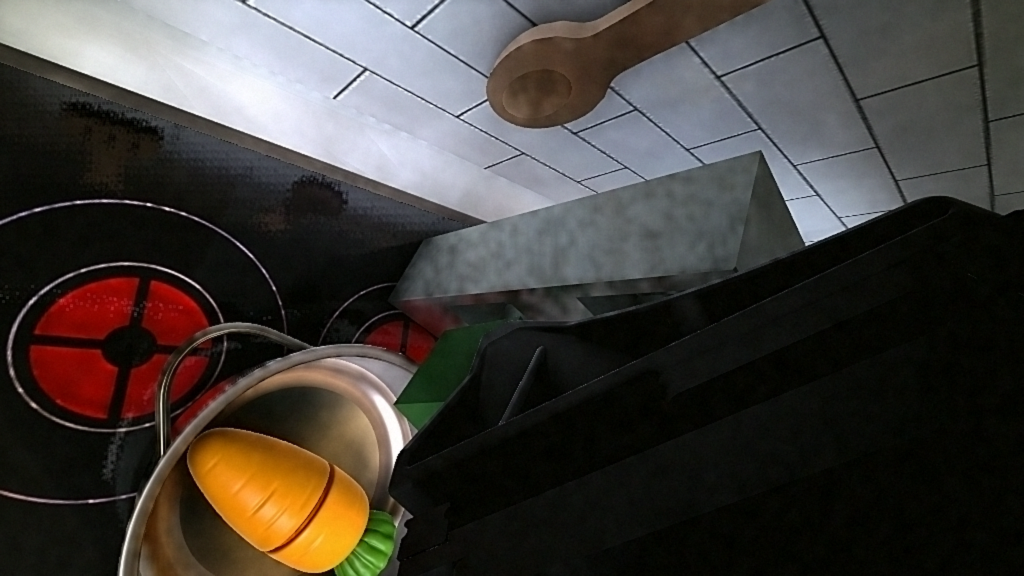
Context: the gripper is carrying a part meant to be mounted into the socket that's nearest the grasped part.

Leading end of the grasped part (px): [498, 348]
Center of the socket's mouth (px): [497, 323]
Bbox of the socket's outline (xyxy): [444, 301, 555, 343]
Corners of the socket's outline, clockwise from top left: [444, 306], [508, 301], [555, 343], [489, 341]
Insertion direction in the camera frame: [0.38, -0.82, 0.43]
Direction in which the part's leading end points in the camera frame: [0.38, -0.63, 0.67]
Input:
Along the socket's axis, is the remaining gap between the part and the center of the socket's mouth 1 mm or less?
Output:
No
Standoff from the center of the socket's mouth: 17 mm
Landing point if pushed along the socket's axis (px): [516, 310]
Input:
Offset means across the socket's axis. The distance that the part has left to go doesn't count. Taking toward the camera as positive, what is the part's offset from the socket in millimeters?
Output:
22 mm
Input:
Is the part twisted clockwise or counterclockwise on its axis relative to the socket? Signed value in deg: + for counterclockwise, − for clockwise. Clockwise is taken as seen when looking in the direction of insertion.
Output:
-2
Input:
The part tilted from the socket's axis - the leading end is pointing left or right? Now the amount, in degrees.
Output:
4 degrees right
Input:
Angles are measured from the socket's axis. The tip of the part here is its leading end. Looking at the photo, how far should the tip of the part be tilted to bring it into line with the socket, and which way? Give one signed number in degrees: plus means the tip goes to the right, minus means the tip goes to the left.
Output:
-4°
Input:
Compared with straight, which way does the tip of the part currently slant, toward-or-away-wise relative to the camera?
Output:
Away from the camera
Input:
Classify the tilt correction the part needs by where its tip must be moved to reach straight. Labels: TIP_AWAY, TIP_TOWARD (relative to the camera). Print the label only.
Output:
TIP_TOWARD
